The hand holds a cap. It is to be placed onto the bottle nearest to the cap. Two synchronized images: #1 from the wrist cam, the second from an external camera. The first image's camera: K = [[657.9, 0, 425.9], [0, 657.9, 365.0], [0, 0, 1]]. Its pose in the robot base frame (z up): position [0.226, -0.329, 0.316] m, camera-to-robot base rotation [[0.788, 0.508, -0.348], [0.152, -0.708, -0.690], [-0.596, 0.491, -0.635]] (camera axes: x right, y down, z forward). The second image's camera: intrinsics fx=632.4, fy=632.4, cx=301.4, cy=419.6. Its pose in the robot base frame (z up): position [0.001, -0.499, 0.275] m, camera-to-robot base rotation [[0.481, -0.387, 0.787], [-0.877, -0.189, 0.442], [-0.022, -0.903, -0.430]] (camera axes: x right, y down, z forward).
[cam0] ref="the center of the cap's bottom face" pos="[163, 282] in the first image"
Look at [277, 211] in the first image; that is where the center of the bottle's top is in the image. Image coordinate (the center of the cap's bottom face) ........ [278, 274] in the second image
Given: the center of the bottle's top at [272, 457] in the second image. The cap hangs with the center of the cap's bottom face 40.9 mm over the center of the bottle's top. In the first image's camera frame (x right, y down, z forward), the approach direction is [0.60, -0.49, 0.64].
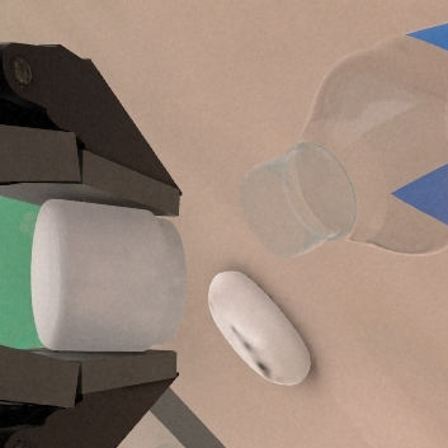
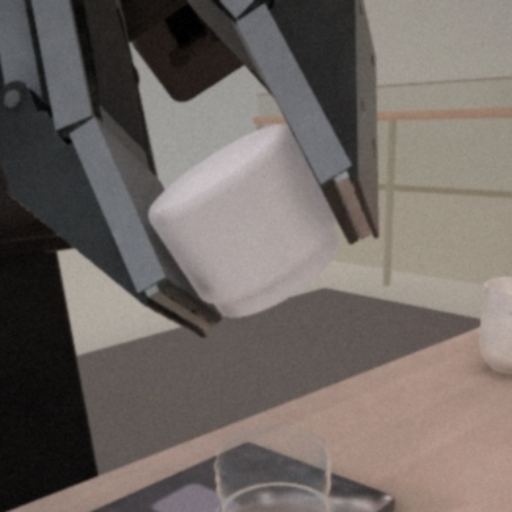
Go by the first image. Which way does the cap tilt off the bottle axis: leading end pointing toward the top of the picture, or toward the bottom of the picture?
Down
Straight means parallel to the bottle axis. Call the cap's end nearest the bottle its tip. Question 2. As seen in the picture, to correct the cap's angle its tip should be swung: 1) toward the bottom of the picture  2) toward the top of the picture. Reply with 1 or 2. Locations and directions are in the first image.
2
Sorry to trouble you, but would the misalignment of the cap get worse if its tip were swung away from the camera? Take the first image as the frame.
No
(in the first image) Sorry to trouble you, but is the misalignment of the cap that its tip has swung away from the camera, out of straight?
No
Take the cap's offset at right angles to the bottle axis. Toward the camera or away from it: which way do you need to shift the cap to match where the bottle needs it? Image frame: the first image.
Away
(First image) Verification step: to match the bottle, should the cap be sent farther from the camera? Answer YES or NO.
YES
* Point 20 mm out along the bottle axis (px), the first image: [219, 238]
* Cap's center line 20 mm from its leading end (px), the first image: [68, 276]
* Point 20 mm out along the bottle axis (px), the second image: [268, 376]
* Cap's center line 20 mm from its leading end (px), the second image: [226, 189]
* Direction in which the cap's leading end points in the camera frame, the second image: [0.48, 0.71, 0.52]
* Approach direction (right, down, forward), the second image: [0.02, 0.90, 0.43]
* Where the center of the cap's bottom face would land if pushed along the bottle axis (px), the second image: [284, 447]
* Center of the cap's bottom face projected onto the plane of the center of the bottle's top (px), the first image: [291, 220]
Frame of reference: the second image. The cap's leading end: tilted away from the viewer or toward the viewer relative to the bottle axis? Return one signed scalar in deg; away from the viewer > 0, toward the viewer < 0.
9
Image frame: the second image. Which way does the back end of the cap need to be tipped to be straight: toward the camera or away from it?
The back end needs to be tipped away from the camera.
